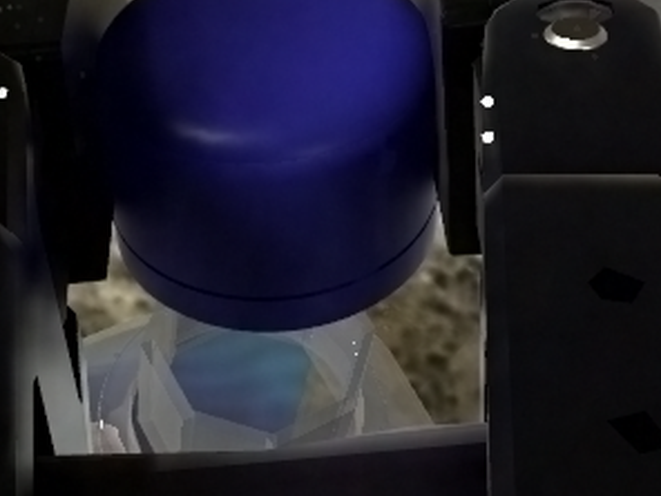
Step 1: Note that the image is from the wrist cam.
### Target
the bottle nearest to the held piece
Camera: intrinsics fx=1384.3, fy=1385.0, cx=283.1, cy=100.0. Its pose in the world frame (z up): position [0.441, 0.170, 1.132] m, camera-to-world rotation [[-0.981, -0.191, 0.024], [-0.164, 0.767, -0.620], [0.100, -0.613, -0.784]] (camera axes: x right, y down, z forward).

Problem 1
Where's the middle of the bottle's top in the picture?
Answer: x=259, y=336

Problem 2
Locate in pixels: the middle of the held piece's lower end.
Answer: x=276, y=214

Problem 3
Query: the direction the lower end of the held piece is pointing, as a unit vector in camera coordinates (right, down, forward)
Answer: [0.06, 0.79, 0.61]

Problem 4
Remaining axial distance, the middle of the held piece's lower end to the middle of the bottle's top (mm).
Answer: 19.2 mm

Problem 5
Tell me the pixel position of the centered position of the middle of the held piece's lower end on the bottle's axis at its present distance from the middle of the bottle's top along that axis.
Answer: x=278, y=234

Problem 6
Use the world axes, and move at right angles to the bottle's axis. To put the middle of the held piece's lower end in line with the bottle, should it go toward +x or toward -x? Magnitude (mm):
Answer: 0.5 mm -x

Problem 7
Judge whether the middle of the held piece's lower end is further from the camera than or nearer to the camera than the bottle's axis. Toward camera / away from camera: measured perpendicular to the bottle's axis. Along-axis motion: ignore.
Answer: further

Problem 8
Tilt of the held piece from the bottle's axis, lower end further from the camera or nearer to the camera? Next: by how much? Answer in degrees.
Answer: 13 deg nearer

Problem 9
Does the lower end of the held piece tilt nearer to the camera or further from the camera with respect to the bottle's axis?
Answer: nearer

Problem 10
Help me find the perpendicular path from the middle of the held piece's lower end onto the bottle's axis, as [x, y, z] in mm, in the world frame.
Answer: [-0.5, 2.1, 0.0]

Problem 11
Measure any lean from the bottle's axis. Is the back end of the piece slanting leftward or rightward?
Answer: It slants leftward.

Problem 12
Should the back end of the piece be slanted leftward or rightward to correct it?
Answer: It should be slanted rightward.

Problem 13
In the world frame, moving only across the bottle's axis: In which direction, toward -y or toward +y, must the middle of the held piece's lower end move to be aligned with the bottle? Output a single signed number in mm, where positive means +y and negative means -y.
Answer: +2.1

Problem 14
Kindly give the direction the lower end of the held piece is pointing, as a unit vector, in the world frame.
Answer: [-0.19, 0.21, -0.96]

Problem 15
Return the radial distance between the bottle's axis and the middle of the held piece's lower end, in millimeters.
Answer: 2.1
